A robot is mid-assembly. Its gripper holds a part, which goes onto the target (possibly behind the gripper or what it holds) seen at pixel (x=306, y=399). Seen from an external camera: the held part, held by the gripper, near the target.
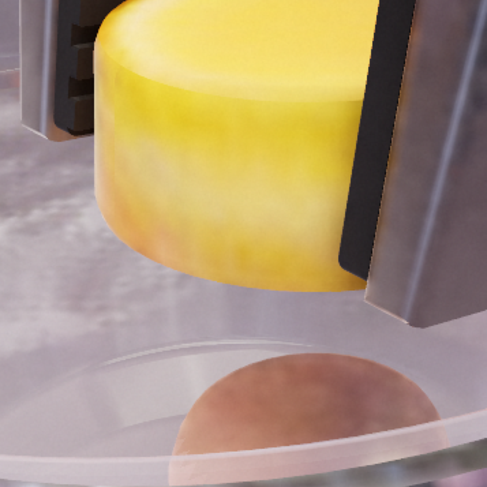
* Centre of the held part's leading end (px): (302, 200)
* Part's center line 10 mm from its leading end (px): (310, 76)
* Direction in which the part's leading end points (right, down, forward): [0.09, 0.80, 0.59]
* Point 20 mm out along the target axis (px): (306, 192)
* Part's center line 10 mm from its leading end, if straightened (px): (302, 79)
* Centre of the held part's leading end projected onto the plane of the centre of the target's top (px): (303, 400)
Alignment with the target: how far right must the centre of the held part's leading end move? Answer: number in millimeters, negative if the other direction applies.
0
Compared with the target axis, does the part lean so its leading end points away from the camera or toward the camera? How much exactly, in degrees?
Toward, 3 degrees
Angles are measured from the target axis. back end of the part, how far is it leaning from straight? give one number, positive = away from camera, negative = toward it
+3°
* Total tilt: 4 degrees
